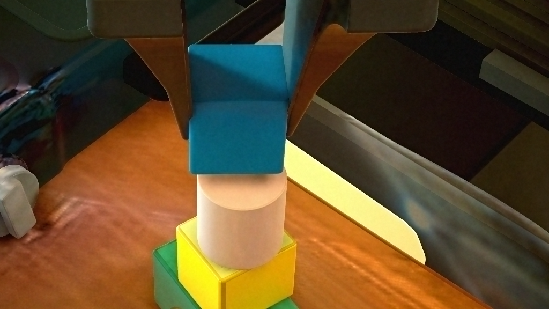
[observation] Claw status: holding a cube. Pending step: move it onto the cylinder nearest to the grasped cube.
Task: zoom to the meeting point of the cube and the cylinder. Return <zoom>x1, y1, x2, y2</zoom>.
<zoom>150, 59, 400, 309</zoom>
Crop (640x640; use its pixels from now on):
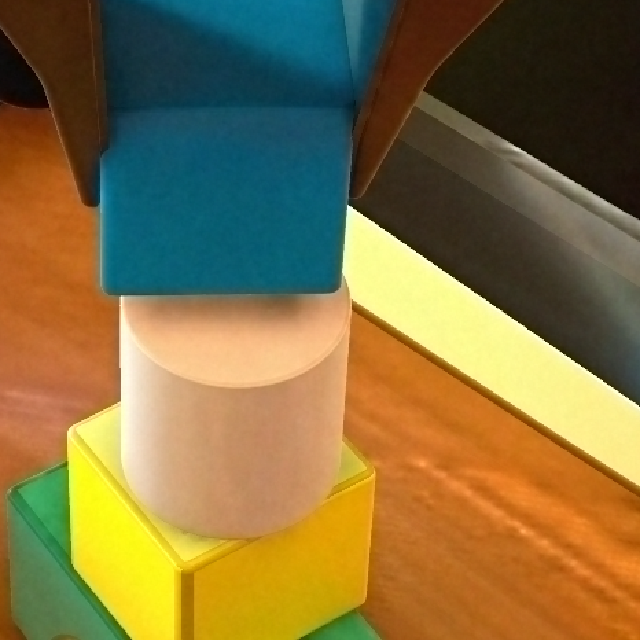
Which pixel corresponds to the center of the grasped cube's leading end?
(217, 218)
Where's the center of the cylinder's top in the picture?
(236, 298)
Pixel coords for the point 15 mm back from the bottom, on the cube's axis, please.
(220, 124)
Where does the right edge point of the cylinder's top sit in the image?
(352, 302)
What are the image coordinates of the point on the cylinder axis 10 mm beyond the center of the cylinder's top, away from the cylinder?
(238, 242)
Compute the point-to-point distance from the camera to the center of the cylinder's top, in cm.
39.3 cm
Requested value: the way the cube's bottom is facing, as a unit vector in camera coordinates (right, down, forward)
[-0.04, 0.75, 0.65]
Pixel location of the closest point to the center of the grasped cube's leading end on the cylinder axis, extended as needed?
(237, 268)
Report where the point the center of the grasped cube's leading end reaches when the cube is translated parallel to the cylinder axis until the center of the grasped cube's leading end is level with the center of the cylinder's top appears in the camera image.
(216, 249)
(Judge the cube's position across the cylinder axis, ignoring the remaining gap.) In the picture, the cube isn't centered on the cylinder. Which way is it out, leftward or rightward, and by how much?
Leftward, 3 mm
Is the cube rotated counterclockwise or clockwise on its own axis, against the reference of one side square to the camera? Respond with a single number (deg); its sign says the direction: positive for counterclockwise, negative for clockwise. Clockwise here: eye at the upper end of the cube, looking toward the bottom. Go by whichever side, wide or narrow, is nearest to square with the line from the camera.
3
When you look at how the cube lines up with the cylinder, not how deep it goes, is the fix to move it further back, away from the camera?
No
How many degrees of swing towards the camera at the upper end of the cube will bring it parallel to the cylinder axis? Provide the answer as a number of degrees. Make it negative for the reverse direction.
5
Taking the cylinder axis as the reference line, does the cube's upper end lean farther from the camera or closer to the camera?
Farther
